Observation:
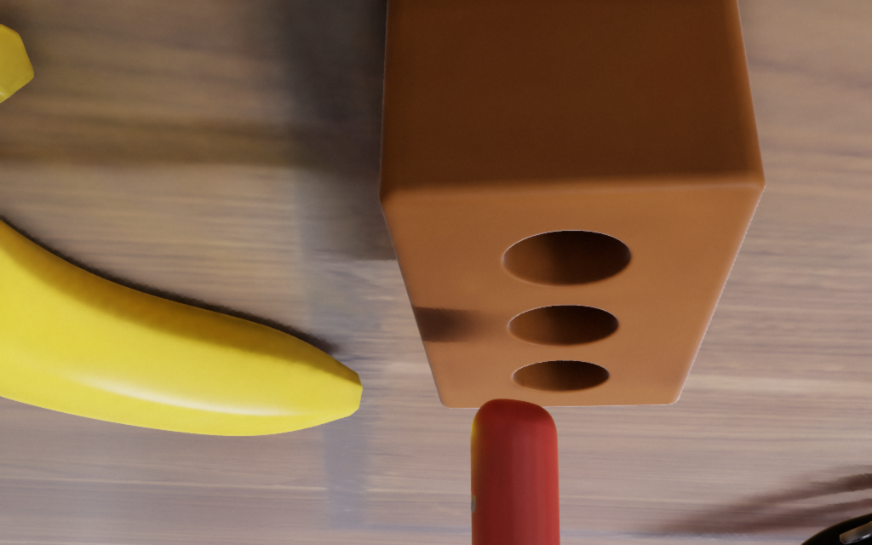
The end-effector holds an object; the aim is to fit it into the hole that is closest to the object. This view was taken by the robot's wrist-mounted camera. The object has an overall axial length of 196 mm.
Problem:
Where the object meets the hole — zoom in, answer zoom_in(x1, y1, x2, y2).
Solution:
zoom_in(350, 205, 690, 545)
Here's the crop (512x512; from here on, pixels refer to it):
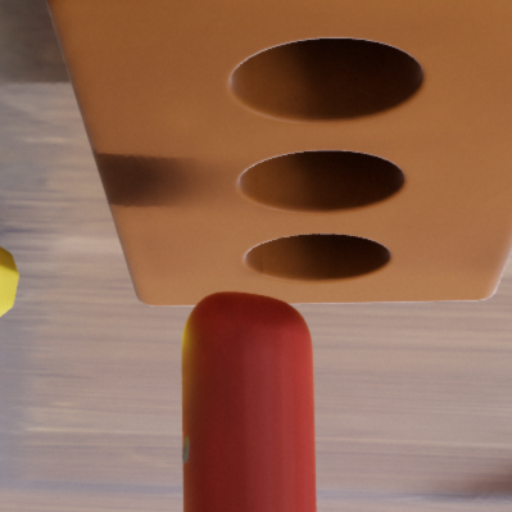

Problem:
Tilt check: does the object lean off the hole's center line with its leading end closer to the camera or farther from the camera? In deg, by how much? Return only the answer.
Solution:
farther, 1°

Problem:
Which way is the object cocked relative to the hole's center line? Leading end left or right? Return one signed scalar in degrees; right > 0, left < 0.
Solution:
5

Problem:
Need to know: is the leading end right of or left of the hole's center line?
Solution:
left

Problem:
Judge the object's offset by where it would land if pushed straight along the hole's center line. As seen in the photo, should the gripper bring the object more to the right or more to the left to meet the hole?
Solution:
It should bring it more to the right.

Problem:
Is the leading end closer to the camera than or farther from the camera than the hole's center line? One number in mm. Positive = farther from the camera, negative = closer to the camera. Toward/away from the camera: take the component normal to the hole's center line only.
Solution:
-2.2

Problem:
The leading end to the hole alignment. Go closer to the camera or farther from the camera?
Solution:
farther

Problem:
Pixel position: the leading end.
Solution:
(246, 298)

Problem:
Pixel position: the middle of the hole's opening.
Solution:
(320, 183)

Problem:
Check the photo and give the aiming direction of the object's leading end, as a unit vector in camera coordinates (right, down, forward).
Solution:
[0.10, -0.89, 0.44]

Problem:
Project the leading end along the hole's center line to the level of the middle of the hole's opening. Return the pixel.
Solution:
(243, 178)
